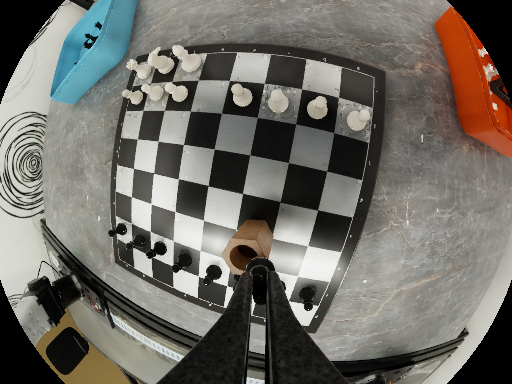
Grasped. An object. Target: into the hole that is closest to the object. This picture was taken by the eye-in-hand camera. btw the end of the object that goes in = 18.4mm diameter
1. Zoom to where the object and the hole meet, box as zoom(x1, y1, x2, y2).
zoom(220, 220, 320, 320)
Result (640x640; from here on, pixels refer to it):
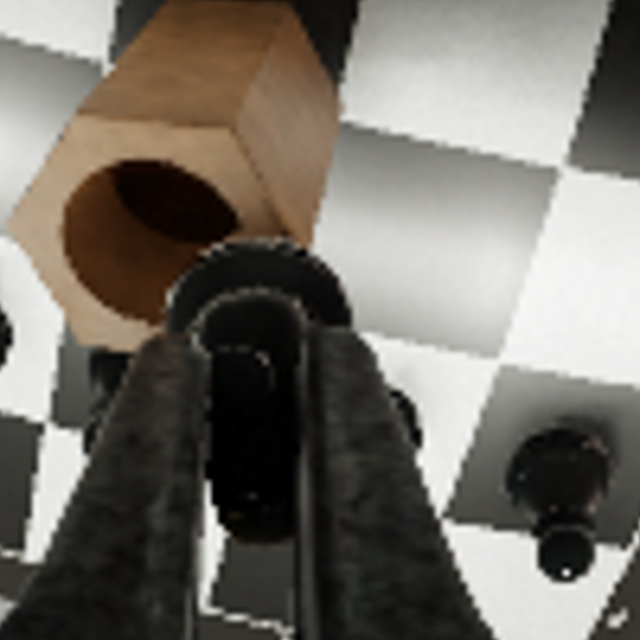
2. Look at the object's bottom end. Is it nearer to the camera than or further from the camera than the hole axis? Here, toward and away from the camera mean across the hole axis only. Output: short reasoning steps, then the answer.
Leading end at (259, 308), hole at (151, 244)
Gap along the axis ≈ 1.5 mm
Pushed straight in, it lands at (261, 301)
Its miss has a component of 13.2 px further from the camera
Scale that way ≈ 8.38 px/mm
Offset = 13.2 / 8.38 = 1.6 mm
So: Further
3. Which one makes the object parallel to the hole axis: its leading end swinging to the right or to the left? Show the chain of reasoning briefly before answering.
Leading end at (259, 308)
30 mm back along its center line: (252, 501)
If it were straight, that would be at (201, 494)
The difference has a component of 49.5 px to the right
At about 12.81 px/mm, that's 49.5 / 12.81 = 3.9 mm
Its rear end leans asin(3.9 / 30) = 7° that way, so its leading end points to the left
So: Right
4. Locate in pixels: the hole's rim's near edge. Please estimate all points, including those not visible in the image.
(180, 166)
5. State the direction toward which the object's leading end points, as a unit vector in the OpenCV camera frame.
[0.04, -0.14, 0.99]
